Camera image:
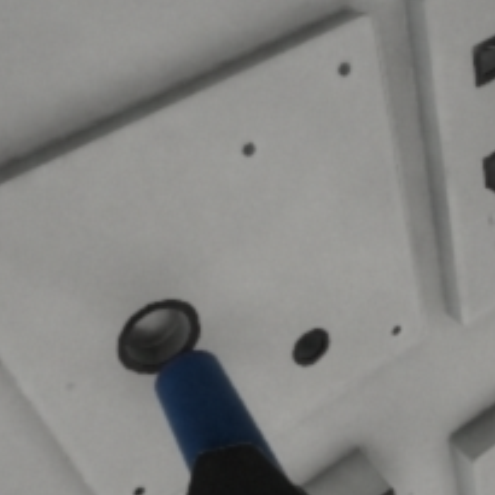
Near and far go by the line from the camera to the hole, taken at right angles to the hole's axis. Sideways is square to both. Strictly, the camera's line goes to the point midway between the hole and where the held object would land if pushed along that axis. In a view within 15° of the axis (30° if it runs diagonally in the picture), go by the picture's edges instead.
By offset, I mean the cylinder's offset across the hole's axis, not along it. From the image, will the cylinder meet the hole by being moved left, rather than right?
Yes
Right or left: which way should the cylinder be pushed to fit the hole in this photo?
It should be pushed to the left.
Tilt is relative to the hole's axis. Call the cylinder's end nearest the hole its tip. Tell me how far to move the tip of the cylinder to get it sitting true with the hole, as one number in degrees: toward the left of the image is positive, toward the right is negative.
3°
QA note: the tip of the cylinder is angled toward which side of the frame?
Right
